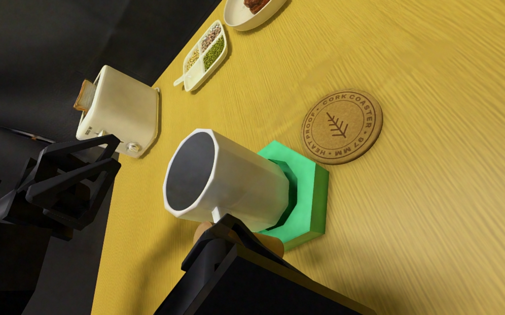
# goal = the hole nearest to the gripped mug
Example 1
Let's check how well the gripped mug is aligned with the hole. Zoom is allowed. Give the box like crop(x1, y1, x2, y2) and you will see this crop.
crop(110, 80, 320, 290)
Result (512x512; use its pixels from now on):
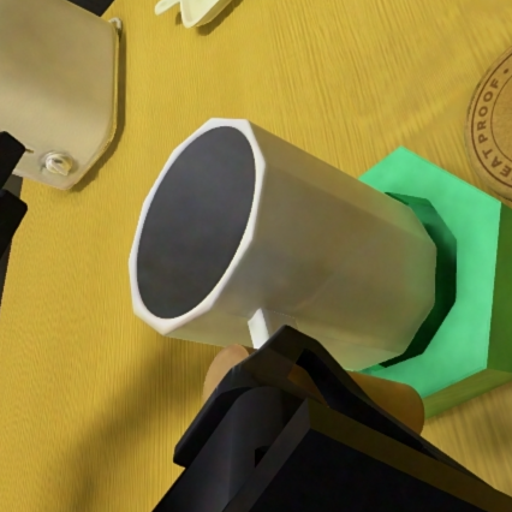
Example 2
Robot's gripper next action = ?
Shift the gripped mug 4 mm up in the image and 5 mm towards the camera. Then slide it straight in.
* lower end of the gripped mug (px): (369, 282)
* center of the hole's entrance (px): (381, 276)
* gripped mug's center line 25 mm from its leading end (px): (335, 270)
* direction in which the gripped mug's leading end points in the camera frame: [0.66, 0.34, 0.67]
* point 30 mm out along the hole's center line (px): (340, 262)
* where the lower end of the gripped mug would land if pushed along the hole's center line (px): (371, 282)
